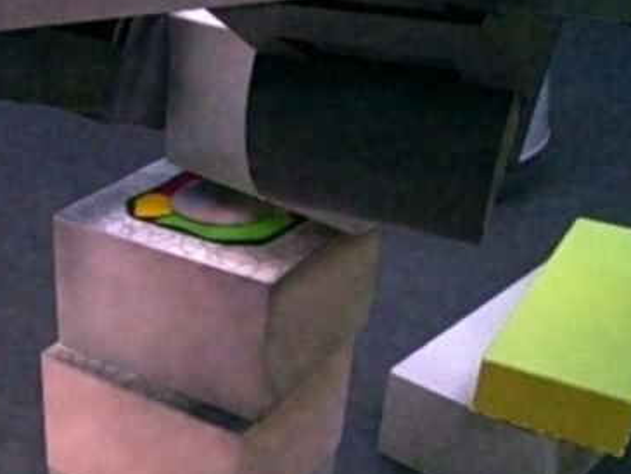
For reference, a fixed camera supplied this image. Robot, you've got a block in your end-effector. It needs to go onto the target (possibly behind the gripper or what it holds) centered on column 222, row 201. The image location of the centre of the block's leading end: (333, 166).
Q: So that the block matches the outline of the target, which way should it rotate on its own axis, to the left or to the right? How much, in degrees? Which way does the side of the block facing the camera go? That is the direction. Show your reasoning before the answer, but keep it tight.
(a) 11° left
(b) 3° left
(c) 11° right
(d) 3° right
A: Across its bottom, its midline runs from (244, 136) to (437, 200)
Matched to the target, that would run from (231, 141) to (448, 193)
So it's rolled about 11° to the left
Answer: c

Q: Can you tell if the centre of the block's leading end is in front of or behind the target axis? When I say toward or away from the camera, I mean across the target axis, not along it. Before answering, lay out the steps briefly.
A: Bottom at (333, 166), target at (222, 201)
Gap along the axis ≈ 3.7 mm
Pushed straight on, it lands at (330, 188)
Its miss has a component of 19.0 px away from the viewer
Scale that way ≈ 2.51 px/mm
Offset = 19.0 / 2.51 = 7.6 mm
Answer: Behind

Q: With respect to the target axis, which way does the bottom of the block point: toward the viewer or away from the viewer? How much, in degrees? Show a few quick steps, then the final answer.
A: Bottom at (333, 166)
10 mm back along its center line: (340, 102)
If it were straight, that would be at (340, 102)
The difference has a component of 0.3 px toward the viewer
At about 2.07 px/mm, that's 0.3 / 2.07 = 0.1 mm
Its top leans asin(0.1 / 10) = 1° that way, so its bottom points away from the viewer
Answer: 1° away

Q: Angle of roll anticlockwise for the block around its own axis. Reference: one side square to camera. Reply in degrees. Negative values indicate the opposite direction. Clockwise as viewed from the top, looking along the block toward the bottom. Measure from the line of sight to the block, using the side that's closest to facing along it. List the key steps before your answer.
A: Across its bottom, its midline runs from (244, 136) to (437, 200)
Square to the camera, that would run from (215, 158) to (456, 174)
So it's rolled about 35° clockwise
Answer: -35

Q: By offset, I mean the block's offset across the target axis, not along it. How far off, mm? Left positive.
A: -16.4 mm

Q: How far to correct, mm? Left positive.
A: 16.4 mm
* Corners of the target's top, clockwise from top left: (48, 212), (185, 142), (389, 191), (271, 281)
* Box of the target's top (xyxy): [48, 142, 389, 281]
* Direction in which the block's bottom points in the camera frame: [0.02, 0.85, 0.53]
